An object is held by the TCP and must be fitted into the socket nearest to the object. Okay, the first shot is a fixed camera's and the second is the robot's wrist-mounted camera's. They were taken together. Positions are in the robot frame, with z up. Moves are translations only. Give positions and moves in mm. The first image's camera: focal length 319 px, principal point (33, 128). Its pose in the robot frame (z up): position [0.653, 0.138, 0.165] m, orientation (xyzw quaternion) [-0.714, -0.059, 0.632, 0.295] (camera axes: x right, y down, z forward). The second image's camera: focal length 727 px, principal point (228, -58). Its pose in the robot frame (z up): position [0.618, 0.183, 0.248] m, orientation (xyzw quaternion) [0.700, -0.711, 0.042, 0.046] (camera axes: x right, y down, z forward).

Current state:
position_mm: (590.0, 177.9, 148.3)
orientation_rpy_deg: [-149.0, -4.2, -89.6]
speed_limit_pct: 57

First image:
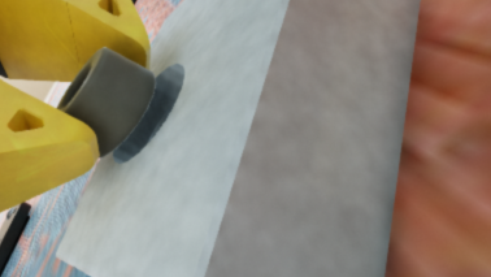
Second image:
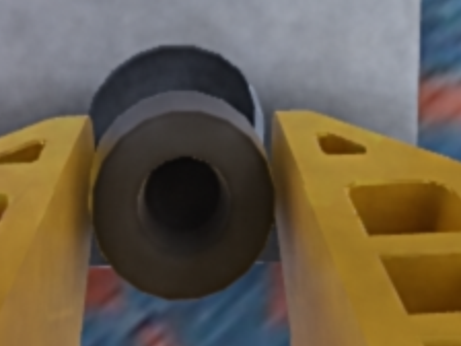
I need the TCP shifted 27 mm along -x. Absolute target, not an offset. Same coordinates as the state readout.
(563.0, 177.9, 148.3)
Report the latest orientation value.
[-149.0, -4.2, -89.6]
